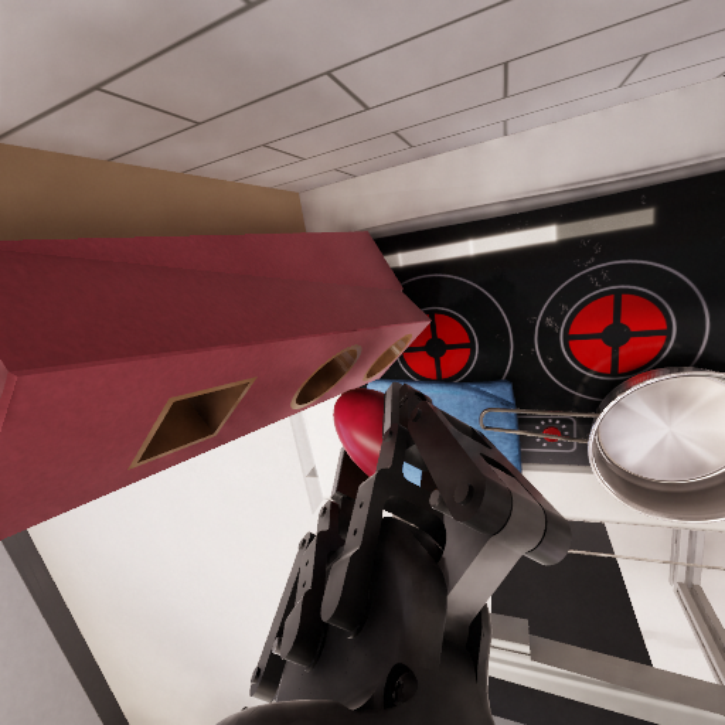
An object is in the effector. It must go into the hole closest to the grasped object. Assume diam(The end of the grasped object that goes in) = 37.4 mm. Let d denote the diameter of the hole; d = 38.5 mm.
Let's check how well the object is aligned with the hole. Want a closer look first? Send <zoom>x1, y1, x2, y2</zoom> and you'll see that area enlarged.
<zoom>290, 320, 450, 480</zoom>
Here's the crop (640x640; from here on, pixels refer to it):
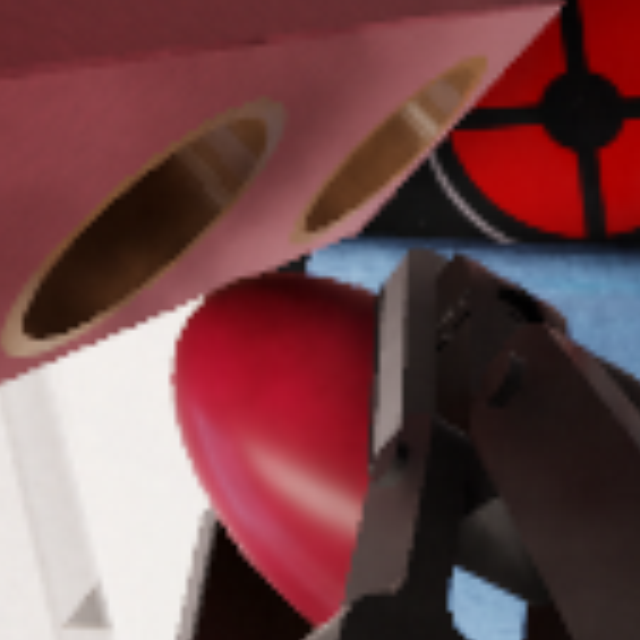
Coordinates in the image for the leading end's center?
(195, 306)
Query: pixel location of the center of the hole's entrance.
(149, 230)
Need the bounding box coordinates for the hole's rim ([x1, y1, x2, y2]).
[23, 117, 267, 339]
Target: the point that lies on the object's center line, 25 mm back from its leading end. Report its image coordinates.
(342, 437)
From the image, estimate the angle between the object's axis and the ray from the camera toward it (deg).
86°
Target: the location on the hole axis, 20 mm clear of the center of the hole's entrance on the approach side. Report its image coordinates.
(258, 352)
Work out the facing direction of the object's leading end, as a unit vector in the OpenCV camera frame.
[-0.75, -0.66, 0.08]
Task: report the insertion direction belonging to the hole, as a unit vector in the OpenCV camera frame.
[-0.67, -0.71, 0.23]
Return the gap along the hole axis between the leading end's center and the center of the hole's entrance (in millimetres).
8 mm
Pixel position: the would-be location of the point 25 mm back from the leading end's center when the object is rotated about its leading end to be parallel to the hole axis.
(327, 453)
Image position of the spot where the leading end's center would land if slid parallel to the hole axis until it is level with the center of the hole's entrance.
(154, 259)
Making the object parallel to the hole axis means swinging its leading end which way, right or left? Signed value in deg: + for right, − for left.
6
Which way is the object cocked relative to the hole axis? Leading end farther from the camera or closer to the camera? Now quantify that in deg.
Closer, 8°
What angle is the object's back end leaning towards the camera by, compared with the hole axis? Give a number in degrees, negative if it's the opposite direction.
-8
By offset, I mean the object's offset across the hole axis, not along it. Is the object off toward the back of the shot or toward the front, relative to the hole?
Toward the back
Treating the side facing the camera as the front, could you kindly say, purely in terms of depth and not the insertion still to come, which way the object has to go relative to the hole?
Toward the front
